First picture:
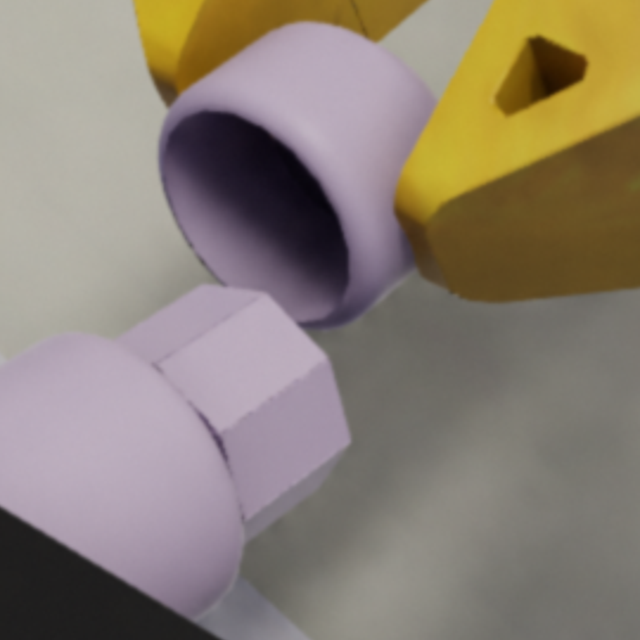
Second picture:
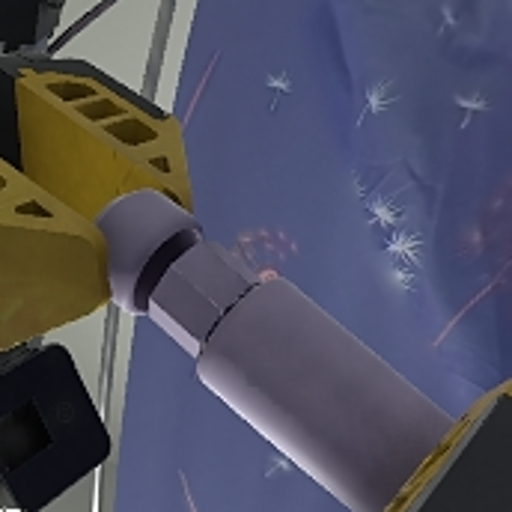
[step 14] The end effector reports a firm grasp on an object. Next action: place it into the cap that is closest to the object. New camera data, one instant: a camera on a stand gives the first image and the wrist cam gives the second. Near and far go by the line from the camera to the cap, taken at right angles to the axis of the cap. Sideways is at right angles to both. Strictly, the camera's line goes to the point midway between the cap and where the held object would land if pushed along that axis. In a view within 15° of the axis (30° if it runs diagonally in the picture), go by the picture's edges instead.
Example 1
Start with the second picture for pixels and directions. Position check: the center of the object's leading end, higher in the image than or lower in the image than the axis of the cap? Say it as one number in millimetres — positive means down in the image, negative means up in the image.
0
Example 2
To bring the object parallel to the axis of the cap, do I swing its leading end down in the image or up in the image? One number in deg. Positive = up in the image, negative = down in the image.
-3.9
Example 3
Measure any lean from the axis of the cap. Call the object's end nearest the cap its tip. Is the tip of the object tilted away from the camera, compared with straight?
No
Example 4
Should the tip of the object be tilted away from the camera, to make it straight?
Yes
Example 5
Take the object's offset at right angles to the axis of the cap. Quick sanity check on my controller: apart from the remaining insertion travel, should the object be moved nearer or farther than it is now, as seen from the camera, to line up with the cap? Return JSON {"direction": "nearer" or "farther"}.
{"direction": "farther"}
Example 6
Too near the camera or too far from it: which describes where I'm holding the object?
Too near the camera.
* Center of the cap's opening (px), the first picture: (254, 217)
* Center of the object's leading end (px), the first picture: (260, 385)
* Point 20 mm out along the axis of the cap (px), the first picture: (67, 360)
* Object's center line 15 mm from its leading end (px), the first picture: (115, 485)
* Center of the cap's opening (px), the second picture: (168, 270)
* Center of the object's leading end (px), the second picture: (182, 278)
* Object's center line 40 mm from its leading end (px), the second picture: (365, 436)
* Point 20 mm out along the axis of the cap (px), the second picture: (249, 332)
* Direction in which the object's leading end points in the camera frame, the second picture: [-0.77, -0.64, 0.06]
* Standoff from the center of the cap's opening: 8 mm
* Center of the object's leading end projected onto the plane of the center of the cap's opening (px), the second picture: (149, 253)
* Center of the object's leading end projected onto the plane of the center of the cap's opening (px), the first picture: (329, 327)
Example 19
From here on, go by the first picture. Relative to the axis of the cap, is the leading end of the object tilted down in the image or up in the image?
Down
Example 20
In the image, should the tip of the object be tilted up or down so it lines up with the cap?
up
